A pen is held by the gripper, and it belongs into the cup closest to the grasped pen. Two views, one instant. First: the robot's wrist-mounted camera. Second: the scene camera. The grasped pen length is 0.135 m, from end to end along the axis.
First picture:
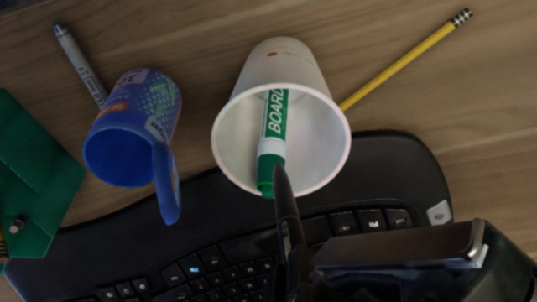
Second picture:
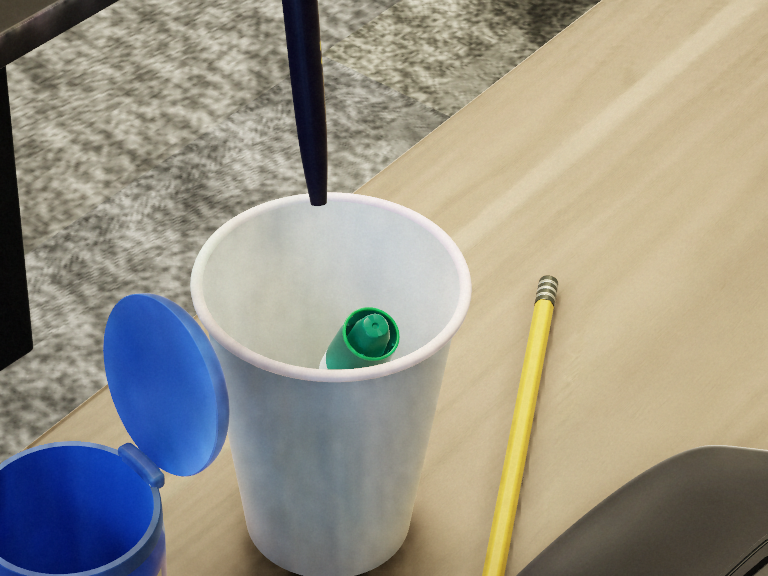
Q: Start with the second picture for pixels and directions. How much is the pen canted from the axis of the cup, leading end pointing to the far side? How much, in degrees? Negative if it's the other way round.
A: -15
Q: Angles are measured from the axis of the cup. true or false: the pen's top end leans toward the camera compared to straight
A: false
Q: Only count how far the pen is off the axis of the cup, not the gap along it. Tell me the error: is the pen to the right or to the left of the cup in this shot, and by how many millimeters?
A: To the left, 4.8 millimeters
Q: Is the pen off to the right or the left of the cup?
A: It's off to the left.
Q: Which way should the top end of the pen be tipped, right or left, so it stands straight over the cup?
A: It should be tipped right.
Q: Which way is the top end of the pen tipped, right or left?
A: It's tipped left.
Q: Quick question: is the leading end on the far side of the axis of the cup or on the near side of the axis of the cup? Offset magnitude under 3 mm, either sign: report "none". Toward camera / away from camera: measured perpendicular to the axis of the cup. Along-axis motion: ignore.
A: Far side
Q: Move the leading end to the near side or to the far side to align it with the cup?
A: Near side
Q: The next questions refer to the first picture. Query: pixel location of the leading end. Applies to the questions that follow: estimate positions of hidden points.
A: (278, 166)
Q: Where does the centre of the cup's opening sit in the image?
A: (280, 146)
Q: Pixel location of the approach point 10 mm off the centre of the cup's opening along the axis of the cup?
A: (280, 155)
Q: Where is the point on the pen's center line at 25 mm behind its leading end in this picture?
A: (281, 183)
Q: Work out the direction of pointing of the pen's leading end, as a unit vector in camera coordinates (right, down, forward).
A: [-0.05, -0.35, 0.94]
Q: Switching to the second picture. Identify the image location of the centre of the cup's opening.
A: (332, 279)
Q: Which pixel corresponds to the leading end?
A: (318, 202)
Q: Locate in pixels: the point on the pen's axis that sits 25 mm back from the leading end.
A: (311, 127)
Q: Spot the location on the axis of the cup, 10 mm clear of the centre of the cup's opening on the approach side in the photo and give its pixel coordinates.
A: (333, 255)
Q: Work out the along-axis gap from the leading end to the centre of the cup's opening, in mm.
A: 27.7
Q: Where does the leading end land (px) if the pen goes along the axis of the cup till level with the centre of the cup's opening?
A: (317, 271)
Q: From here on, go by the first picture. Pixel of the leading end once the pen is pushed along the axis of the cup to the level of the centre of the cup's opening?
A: (278, 138)
